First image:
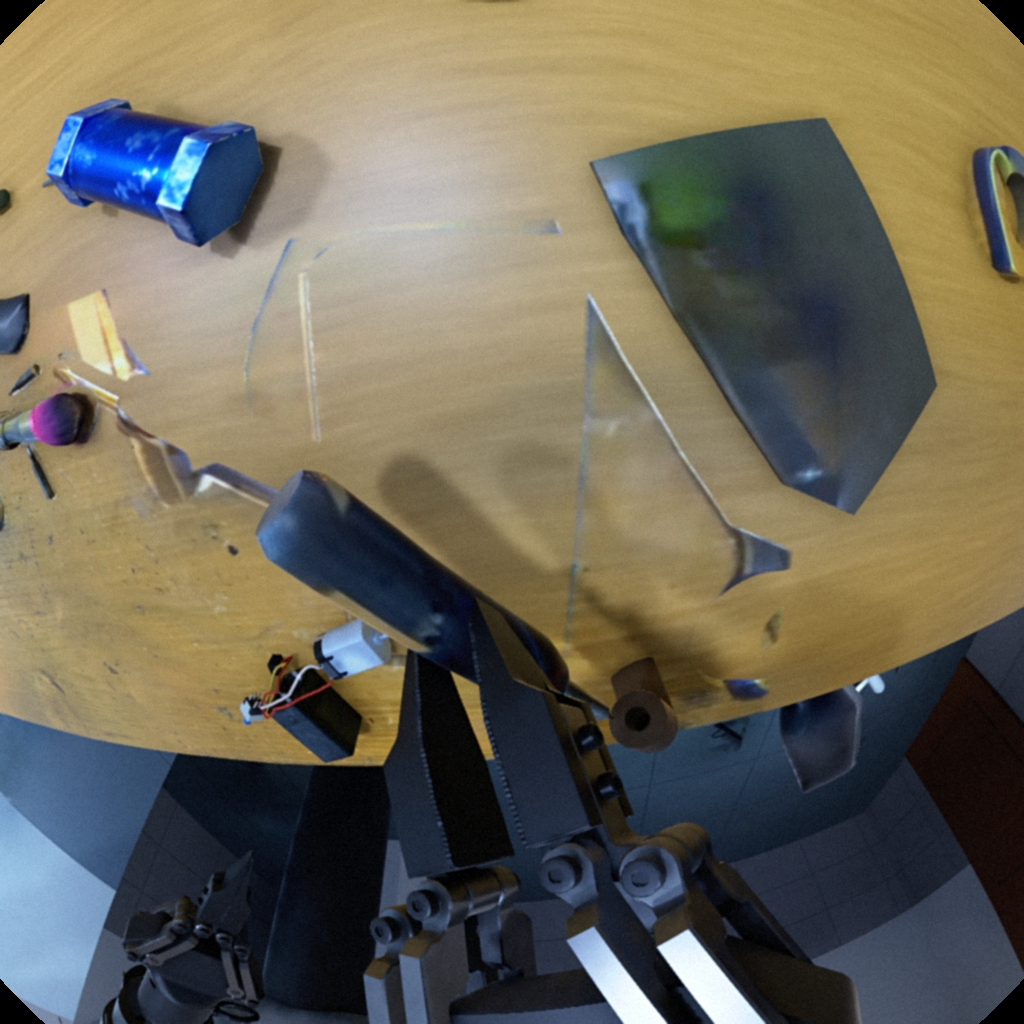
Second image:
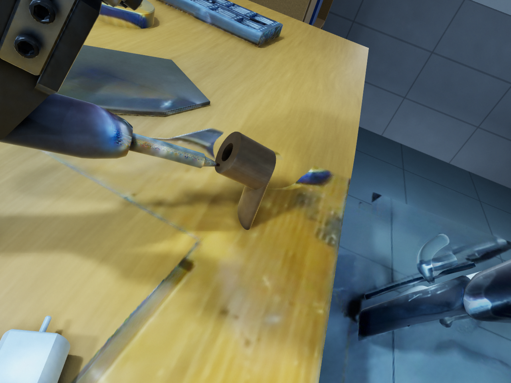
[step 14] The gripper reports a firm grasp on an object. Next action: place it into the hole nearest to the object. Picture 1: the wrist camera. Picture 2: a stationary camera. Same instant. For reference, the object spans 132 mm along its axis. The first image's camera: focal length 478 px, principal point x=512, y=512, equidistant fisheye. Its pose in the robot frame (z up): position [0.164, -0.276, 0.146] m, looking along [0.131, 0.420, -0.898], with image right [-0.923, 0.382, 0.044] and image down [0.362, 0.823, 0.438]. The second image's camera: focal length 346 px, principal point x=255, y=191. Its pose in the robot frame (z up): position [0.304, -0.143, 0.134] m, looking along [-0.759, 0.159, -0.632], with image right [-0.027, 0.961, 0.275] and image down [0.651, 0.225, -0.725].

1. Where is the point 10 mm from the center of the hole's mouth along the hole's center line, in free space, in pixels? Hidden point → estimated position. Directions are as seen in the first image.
x=629, y=714
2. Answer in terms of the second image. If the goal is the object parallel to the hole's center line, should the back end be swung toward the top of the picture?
Yes
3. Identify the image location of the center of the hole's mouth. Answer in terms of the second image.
x=227, y=152
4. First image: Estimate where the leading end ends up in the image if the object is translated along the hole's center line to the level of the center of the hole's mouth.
x=615, y=719
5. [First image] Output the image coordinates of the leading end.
x=612, y=718
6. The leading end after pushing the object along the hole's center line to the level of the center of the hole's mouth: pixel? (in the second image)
x=224, y=167
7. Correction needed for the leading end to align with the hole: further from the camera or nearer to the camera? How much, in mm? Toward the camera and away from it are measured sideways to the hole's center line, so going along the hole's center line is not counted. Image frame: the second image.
5 mm further
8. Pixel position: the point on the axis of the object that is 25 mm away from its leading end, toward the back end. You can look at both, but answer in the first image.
x=576, y=697
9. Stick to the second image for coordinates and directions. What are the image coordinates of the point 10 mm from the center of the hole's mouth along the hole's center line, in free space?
x=209, y=142
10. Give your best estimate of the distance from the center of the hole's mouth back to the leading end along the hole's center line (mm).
2
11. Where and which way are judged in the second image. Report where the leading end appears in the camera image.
x=219, y=165
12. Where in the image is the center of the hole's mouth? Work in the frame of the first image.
x=637, y=718
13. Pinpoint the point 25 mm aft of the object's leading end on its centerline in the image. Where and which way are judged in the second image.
x=166, y=153
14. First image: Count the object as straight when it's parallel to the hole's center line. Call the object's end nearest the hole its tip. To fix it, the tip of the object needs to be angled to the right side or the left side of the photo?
It needs to be angled to the left side.
